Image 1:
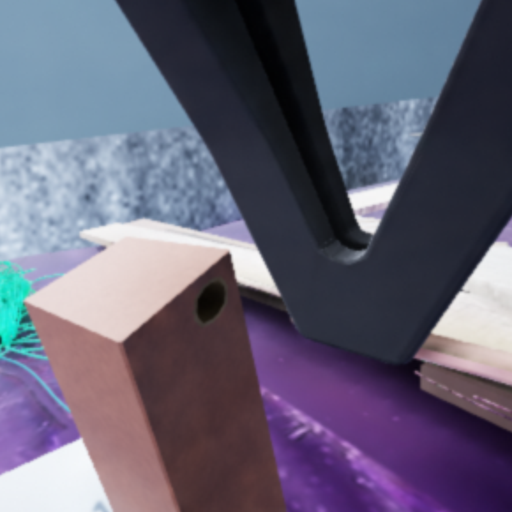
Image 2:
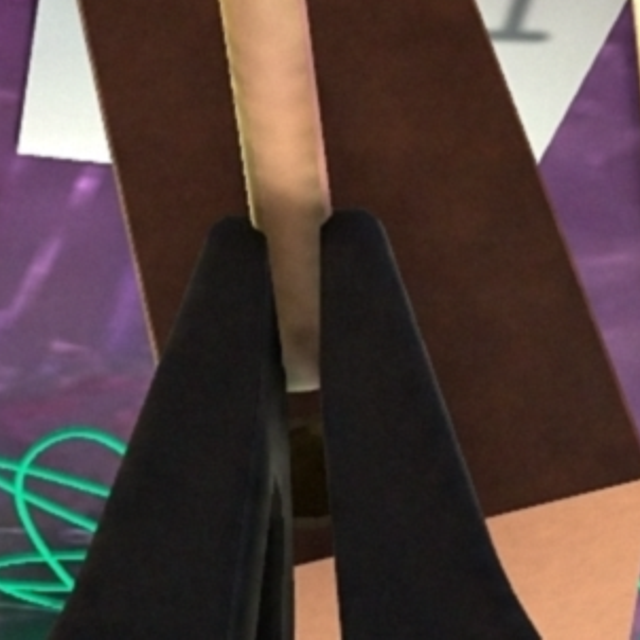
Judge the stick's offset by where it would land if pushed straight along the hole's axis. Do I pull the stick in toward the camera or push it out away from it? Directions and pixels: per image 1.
Push it out away from the camera, 1.3 mm.
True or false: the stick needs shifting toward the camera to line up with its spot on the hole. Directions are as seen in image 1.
False
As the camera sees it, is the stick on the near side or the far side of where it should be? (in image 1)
the near side
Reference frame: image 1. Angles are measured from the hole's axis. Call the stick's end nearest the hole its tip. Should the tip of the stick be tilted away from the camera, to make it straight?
Yes
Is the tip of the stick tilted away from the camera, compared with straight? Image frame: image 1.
No
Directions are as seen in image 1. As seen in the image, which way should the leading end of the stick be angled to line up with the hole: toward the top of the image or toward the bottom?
bottom
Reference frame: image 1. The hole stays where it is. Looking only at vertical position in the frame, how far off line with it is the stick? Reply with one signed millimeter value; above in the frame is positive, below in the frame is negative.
+1.7 mm
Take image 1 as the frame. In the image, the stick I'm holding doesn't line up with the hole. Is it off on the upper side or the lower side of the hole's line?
upper
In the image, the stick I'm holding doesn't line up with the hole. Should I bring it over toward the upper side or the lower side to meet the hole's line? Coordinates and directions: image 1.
lower
